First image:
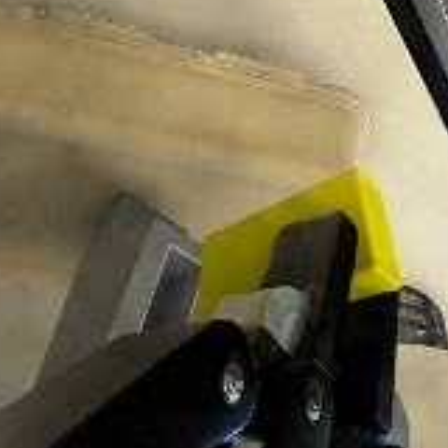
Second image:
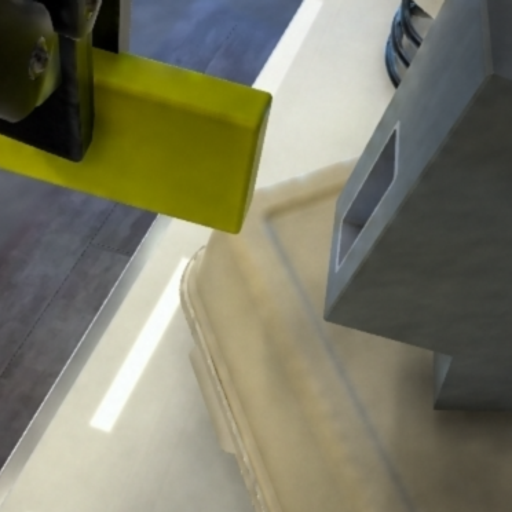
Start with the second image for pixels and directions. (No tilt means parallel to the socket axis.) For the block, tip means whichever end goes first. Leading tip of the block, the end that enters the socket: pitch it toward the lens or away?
Away

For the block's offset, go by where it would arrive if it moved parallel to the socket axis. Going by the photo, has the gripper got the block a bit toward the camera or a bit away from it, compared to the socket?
A bit toward the camera, 4.2 mm.

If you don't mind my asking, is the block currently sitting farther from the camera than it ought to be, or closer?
closer
